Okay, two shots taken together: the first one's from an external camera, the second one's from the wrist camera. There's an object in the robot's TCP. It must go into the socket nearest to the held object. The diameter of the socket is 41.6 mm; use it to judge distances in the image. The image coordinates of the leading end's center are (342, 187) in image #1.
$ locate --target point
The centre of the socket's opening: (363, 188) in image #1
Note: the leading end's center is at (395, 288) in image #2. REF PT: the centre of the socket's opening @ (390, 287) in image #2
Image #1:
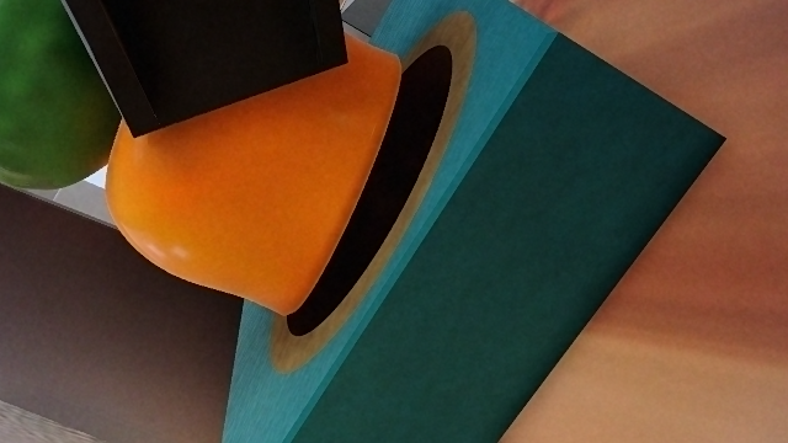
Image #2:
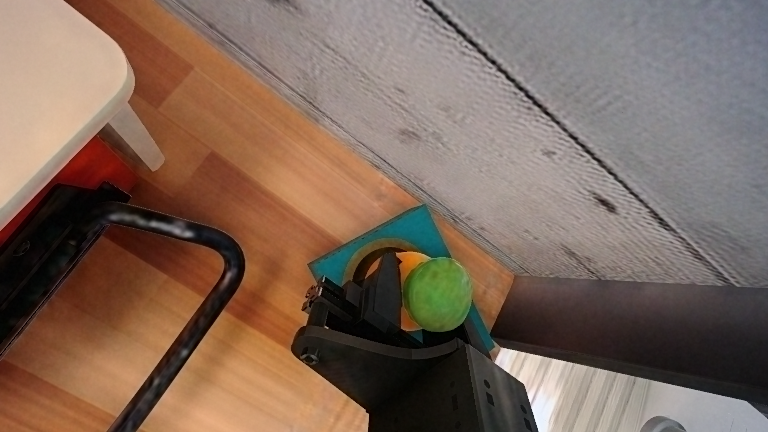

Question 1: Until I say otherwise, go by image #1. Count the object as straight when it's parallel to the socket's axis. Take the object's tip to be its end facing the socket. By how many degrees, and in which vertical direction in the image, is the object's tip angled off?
4° up

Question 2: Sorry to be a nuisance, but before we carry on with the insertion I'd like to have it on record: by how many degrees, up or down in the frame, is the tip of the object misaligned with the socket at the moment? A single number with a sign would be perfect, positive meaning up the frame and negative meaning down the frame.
+4°

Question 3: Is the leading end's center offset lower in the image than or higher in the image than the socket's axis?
lower

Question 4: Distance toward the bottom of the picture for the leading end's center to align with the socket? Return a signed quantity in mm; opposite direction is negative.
-1

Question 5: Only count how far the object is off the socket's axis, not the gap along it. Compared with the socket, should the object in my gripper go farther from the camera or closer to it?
It should go closer to the camera.

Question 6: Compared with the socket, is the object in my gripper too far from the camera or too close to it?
It's too far from the camera.

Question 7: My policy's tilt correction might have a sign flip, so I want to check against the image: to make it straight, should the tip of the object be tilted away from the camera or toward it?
The tip should be tilted away from the camera.
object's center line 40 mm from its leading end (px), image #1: (43, 56)
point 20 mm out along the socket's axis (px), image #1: (222, 114)
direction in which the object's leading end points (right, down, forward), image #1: [0.90, 0.39, 0.20]
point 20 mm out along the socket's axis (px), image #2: (405, 289)
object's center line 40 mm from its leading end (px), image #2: (440, 294)
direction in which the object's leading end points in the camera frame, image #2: [-0.45, 0.09, 0.89]
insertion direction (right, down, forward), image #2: [-0.35, 0.10, 0.93]
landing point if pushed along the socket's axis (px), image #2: (394, 288)
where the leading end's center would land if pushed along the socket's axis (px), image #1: (356, 194)

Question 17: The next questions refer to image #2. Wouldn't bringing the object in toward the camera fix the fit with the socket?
Yes

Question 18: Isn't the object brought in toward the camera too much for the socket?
No
